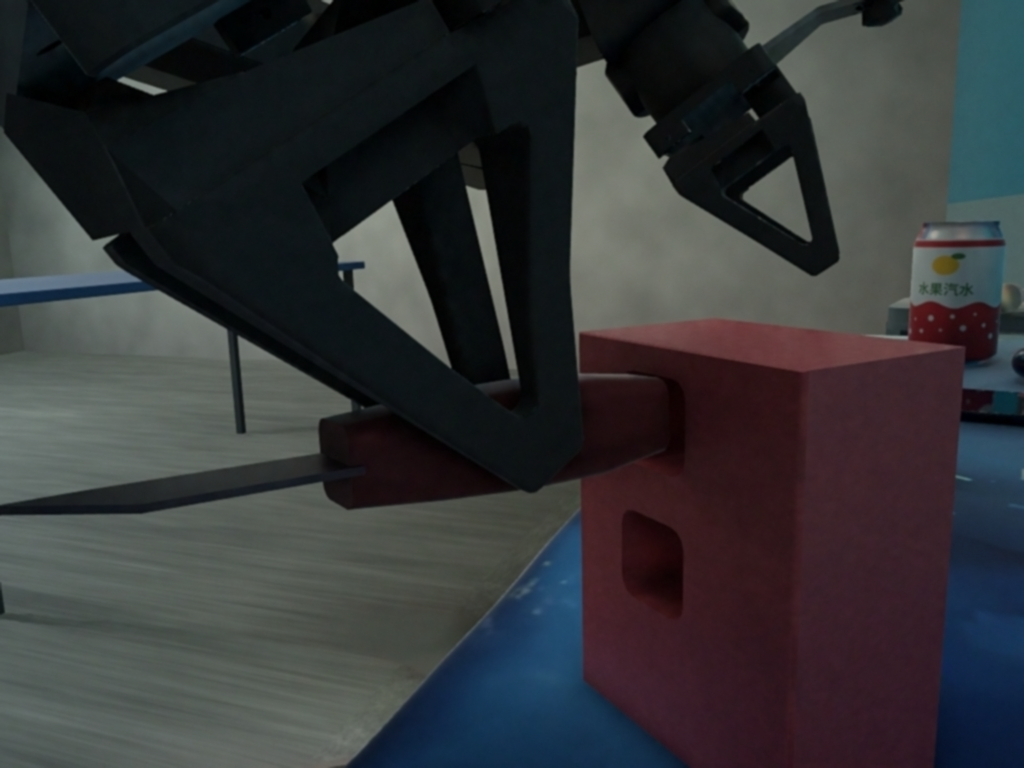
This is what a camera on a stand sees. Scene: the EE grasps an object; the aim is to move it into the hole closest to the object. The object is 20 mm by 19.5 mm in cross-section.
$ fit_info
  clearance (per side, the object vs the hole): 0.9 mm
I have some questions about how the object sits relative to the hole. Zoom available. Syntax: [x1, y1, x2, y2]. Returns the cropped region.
[280, 80, 850, 650]
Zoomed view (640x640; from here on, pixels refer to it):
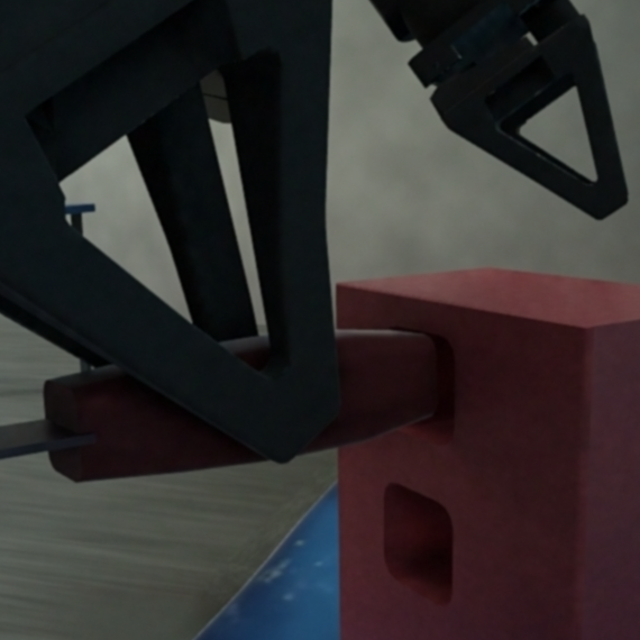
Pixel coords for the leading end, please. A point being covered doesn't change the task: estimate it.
(408, 372)
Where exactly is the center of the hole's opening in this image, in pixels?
(417, 384)
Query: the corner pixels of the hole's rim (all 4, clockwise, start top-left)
(383, 322), (455, 338), (454, 451), (383, 424)
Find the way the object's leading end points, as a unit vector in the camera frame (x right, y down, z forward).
[0.85, -0.11, 0.52]
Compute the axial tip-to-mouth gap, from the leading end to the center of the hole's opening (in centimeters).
0.3 cm
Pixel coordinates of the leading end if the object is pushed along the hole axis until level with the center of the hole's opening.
(420, 370)
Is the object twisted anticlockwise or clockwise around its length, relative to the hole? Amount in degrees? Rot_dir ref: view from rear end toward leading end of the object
Anticlockwise, 3.7 deg
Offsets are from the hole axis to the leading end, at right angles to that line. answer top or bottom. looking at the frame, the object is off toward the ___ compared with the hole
top
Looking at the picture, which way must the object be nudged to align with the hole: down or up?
Down
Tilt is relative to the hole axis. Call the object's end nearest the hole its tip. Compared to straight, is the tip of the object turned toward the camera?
No
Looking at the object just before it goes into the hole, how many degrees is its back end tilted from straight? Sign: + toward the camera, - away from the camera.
+2.8°
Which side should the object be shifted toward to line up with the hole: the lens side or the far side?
the far side
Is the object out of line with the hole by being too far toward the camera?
Yes
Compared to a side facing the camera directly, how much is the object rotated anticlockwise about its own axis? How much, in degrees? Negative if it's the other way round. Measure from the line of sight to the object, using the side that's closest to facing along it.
-12.4
